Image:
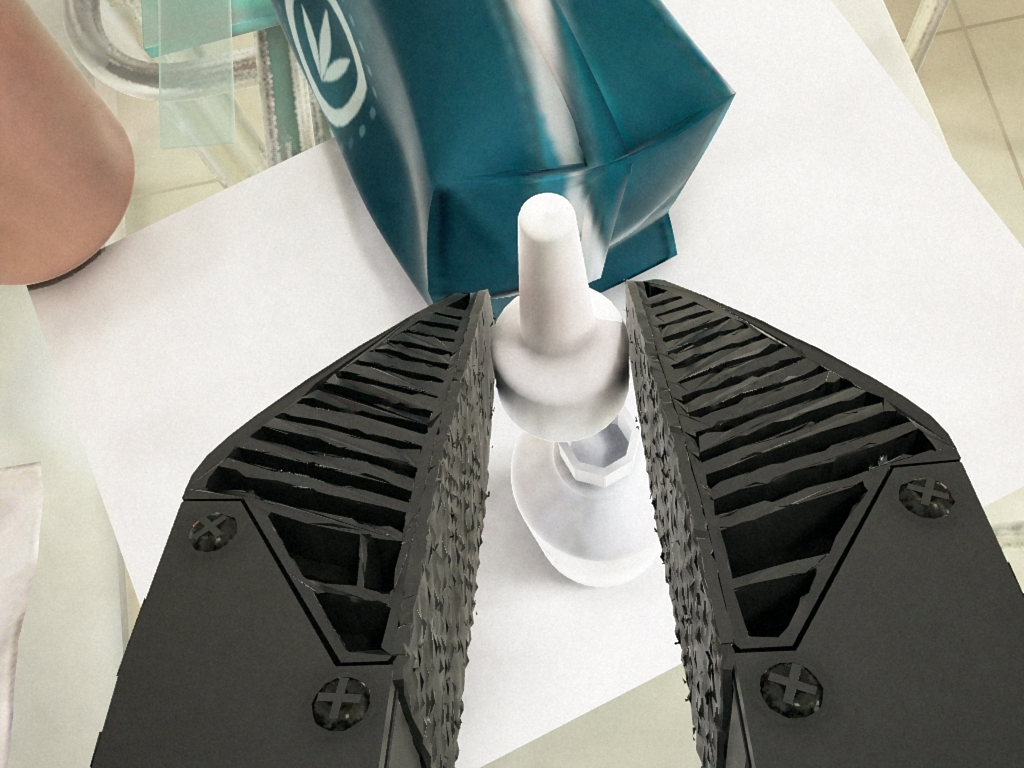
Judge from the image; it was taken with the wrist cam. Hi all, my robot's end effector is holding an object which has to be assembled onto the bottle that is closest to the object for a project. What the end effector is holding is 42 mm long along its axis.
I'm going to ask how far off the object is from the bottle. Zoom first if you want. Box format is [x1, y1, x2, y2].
[340, 110, 790, 560]
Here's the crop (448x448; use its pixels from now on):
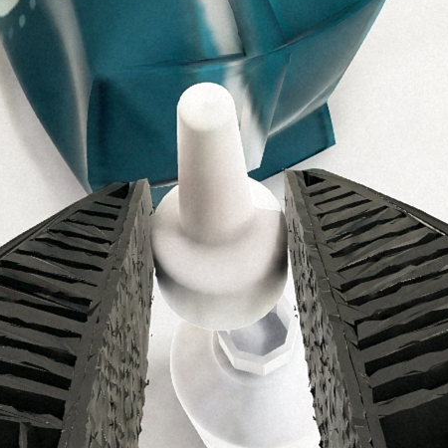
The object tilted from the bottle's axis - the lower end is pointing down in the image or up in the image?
Down
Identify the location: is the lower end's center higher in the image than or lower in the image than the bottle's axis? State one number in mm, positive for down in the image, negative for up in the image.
-1.0
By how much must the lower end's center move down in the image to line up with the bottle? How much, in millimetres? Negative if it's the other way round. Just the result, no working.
1.0
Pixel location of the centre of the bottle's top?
(257, 324)
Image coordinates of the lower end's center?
(222, 273)
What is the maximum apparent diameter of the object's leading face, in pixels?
130 px
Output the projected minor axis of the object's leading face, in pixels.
116 px
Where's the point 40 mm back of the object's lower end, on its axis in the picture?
(206, 113)
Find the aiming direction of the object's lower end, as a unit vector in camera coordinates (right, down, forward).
[0.09, 0.43, 0.90]
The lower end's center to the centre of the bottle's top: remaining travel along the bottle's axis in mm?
Can't tell exactly from nearly end-on: roughly 25 to 42 mm. A look from the side would help.
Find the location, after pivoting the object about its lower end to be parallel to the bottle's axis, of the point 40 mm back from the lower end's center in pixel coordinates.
(207, 167)
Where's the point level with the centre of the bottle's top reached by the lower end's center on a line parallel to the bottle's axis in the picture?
(228, 319)
